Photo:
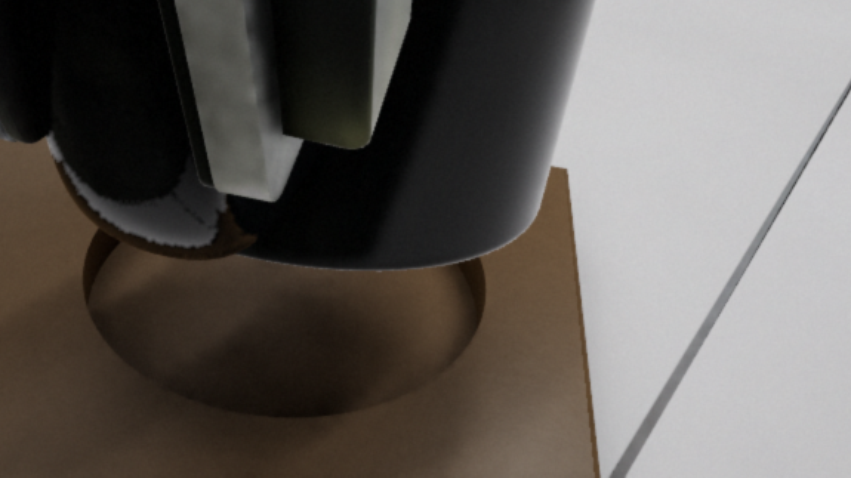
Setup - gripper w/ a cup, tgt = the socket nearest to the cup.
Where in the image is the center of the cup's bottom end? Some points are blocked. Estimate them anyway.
(313, 158)
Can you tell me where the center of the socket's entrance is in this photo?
(293, 261)
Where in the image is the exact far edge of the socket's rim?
(302, 153)
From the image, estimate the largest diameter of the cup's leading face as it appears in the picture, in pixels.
475
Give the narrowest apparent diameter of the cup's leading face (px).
184
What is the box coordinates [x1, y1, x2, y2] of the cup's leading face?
[64, 81, 537, 275]
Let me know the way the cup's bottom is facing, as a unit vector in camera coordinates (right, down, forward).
[-0.19, 0.89, 0.41]
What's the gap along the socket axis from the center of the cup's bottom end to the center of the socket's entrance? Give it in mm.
34.9 mm
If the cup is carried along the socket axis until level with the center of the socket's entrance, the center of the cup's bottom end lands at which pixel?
(300, 301)
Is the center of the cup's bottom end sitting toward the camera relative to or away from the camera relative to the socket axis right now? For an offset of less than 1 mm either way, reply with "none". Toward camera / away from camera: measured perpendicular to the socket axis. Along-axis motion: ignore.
toward
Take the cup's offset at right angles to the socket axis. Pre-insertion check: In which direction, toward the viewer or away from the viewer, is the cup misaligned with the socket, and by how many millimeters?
Toward the viewer, 12.1 mm
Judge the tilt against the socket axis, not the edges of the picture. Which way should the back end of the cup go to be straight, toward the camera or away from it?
Toward the camera, by 11.4°.
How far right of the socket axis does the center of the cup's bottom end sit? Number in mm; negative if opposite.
2.2
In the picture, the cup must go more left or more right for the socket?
More left
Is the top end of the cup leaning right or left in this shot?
Right.
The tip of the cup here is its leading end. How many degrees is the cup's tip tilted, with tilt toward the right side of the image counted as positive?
-3.0°
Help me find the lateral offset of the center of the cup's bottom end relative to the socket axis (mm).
12.3
